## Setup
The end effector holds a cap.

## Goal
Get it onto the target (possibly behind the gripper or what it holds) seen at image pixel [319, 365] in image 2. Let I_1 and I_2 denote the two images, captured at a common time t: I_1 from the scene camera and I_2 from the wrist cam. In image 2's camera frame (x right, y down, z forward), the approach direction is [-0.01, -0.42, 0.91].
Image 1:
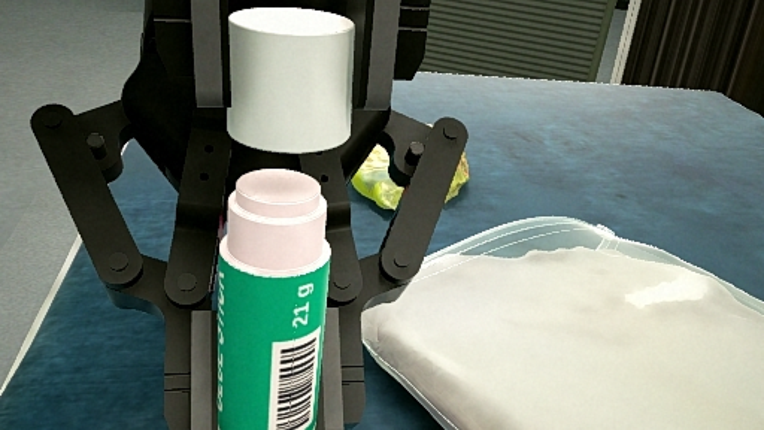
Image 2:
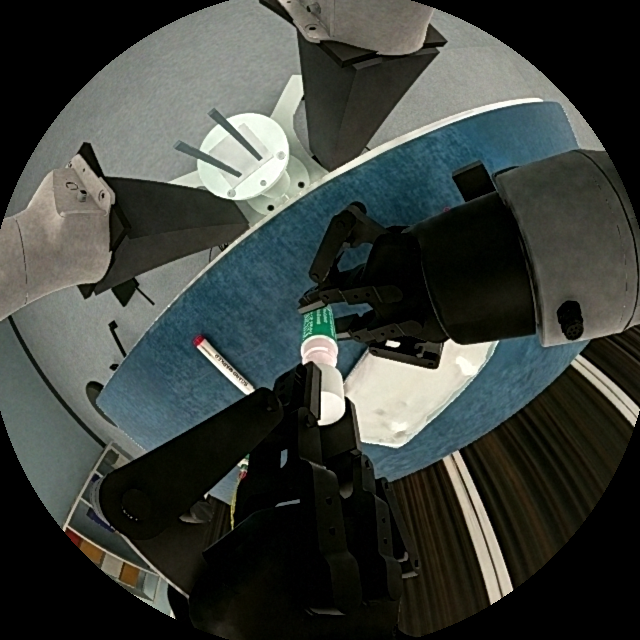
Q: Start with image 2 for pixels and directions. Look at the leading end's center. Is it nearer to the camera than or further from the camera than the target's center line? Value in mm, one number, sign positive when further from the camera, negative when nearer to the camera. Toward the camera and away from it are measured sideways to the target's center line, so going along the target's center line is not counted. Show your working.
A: Image 2: leading end at (320, 381), target at (319, 365)
Image 1: leading end at (289, 131), target at (278, 184)
Let g be the gap along the axis, d the offset away from image 2's camera, and s the offset to the right in image 2
s ≈ 0.1 mm
In image 2 it looks 9.4 mm out along the axis: 0.59 g + 0.81 d = 9.4
In image 1 it looks 11.6 mm out along the axis: 0.91 g - 0.22 d + 0.35 s = 11.6
Solving: g = 13.2 mm, d = 2.0 mm
=> 2.0
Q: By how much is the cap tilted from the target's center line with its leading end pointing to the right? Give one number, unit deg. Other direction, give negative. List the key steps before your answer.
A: Leading end at (320, 381)
10 mm back along its center line: (320, 392)
If it were straight, that would be at (320, 392)
The difference has a component of 0.2 px to the left
At about 1.8 px/mm, that's 0.2 / 1.8 = 0.1 mm
Its back end leans asin(0.1 / 10) = 1° that way, so its leading end points to the right
=> 1
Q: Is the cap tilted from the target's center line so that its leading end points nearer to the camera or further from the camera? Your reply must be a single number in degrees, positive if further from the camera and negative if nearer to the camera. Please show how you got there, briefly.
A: If it were straight, the cap would be seen about 40° from end-on
It's seen about 39° from end-on
Its back end leans 40 - 39 = 1° nearer to the camera, so its leading end points further from the camera
=> 1
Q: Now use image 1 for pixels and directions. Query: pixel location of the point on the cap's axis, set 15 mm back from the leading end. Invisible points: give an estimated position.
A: (291, 62)
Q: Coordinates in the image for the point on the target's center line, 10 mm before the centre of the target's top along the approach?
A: (280, 142)
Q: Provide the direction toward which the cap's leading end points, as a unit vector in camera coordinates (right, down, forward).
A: [-0.08, 0.90, 0.44]
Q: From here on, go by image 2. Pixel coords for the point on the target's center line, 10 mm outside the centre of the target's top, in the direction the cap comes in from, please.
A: (319, 375)
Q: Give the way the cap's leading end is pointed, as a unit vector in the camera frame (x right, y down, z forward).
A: [0.00, -0.40, 0.92]
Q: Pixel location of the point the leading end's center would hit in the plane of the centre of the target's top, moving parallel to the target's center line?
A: (319, 367)
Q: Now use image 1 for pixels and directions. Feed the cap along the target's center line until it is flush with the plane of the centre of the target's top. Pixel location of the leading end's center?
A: (286, 186)
